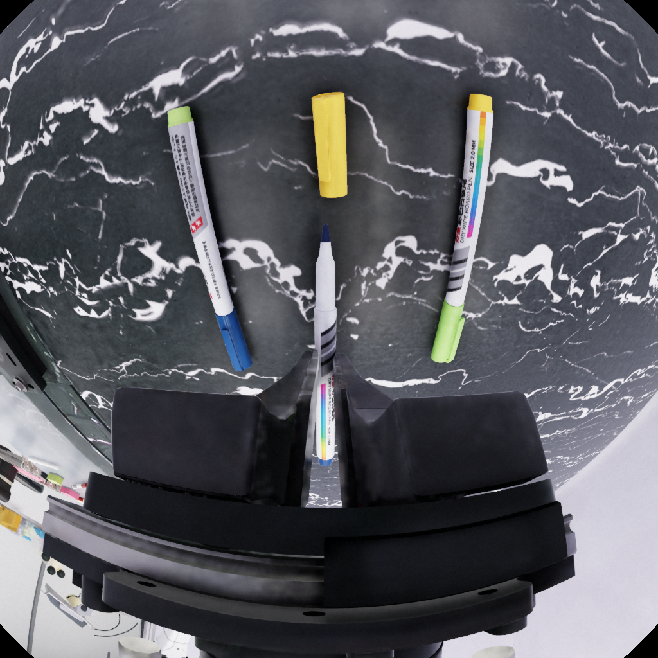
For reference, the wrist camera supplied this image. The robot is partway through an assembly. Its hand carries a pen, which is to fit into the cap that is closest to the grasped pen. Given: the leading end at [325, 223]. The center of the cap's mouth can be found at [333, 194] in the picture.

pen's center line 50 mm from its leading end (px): [325, 334]
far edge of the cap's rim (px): [333, 191]
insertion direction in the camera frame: [-0.06, -0.76, -0.65]
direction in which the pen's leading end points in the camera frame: [0.01, -0.91, -0.41]
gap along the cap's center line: 11.8 mm
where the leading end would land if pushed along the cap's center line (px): [323, 196]
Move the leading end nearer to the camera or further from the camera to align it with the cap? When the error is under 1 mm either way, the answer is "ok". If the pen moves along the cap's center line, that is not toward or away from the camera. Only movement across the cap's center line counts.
further
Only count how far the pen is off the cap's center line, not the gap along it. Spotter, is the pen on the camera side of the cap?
Yes
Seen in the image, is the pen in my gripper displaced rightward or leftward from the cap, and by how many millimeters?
Leftward, 4.0 mm
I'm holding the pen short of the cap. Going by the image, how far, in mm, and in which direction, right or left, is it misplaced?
4.0 mm, left
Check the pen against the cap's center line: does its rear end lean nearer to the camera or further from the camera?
nearer
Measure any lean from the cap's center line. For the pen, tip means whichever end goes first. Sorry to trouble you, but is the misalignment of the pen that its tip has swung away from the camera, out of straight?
Yes
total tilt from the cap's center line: 16.5°
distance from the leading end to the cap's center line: 4.8 mm
